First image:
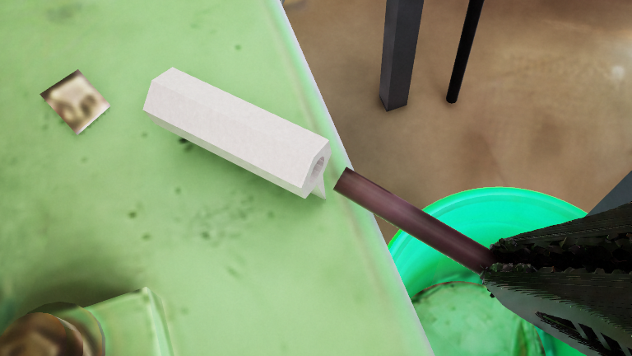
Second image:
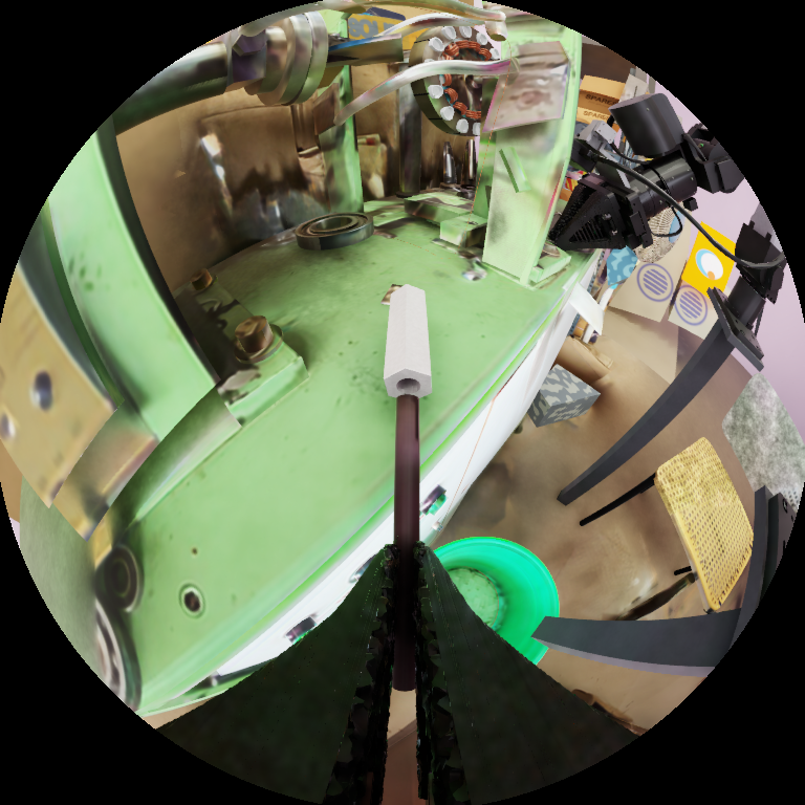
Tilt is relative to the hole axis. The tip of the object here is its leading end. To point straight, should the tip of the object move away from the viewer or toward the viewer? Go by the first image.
away
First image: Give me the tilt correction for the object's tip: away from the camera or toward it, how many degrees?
Away from the camera, 11°
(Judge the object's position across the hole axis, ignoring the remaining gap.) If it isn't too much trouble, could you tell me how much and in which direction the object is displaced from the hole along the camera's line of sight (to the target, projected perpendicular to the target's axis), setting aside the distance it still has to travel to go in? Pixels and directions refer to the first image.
2.2 mm toward the camera
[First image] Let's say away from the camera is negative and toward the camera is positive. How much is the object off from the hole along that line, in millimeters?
+2.2 mm
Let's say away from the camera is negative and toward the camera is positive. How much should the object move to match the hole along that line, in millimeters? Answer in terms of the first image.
-2.2 mm
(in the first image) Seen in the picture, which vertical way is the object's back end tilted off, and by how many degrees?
Down, 4°
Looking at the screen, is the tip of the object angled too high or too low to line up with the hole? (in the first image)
Too high
